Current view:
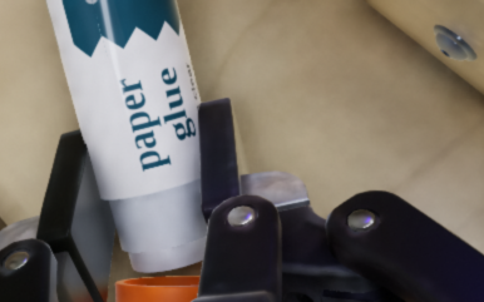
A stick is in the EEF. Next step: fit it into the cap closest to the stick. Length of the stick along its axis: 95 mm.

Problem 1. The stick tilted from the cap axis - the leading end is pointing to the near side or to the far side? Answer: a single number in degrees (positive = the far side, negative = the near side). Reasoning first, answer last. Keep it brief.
If it were straight, the stick would be seen about 87° from end-on
It's seen about 75° from end-on
Its tail end leans 87 - 75 = 12° to the near side, so its leading end points to the far side
So: 12
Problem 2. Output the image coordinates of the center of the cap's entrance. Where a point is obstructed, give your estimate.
(178, 280)
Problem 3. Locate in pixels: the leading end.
(176, 255)
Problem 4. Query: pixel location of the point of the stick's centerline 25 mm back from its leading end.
(149, 148)
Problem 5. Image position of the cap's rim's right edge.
(233, 279)
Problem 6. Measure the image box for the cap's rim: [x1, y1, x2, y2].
[123, 276, 232, 286]
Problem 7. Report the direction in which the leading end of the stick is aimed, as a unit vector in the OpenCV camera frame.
[0.24, 0.95, 0.17]
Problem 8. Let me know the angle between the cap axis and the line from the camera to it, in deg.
85
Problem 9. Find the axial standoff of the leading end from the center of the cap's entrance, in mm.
5.3
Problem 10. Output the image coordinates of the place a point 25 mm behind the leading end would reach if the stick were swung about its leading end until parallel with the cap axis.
(174, 145)
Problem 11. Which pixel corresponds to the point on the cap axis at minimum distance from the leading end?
(177, 256)
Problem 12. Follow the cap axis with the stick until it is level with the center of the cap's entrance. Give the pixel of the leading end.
(177, 279)
